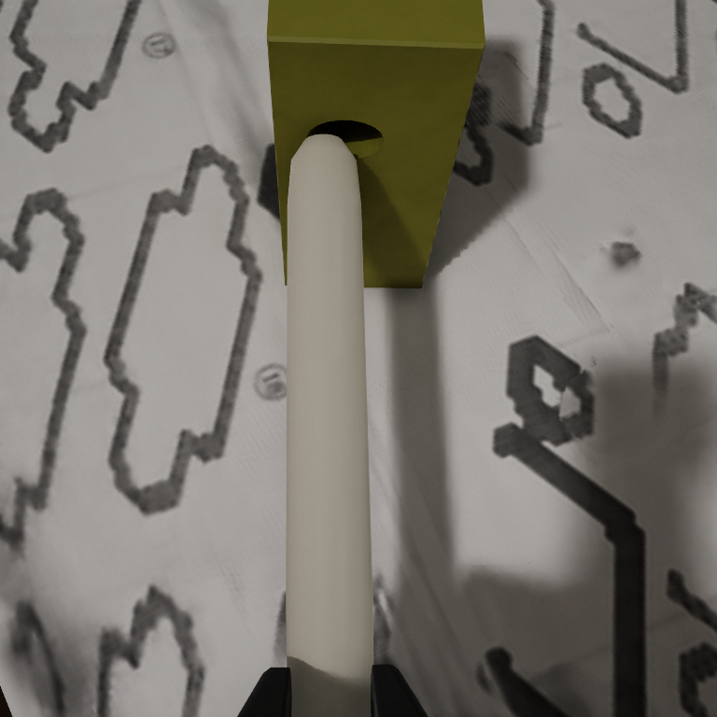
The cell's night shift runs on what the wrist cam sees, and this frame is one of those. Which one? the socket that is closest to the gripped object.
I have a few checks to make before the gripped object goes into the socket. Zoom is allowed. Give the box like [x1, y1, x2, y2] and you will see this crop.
[50, 40, 460, 450]
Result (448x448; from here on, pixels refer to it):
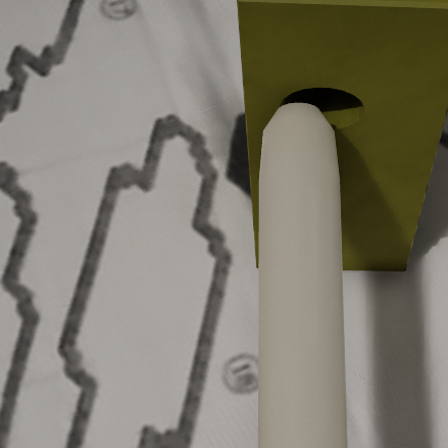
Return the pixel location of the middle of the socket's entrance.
(322, 109)
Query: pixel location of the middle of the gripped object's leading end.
(298, 112)
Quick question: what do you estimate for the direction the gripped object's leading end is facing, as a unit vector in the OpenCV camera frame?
[-0.03, -0.92, 0.38]
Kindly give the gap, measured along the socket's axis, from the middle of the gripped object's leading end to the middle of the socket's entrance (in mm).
2.0
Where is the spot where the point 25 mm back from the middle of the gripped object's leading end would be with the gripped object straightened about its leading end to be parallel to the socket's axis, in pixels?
(296, 252)
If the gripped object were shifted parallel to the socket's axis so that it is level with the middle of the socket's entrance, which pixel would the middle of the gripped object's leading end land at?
(298, 102)
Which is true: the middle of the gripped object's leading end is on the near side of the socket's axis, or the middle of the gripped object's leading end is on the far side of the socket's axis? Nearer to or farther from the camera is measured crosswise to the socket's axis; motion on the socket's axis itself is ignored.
near side
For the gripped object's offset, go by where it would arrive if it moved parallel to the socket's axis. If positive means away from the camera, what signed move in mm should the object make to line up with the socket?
+1.7 mm
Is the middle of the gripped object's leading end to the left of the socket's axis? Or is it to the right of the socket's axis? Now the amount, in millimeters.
3.8 mm left
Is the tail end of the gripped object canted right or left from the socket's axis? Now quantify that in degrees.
2° right
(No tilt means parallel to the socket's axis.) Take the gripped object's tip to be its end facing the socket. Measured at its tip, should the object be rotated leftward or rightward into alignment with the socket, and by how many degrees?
Rightward, 2°
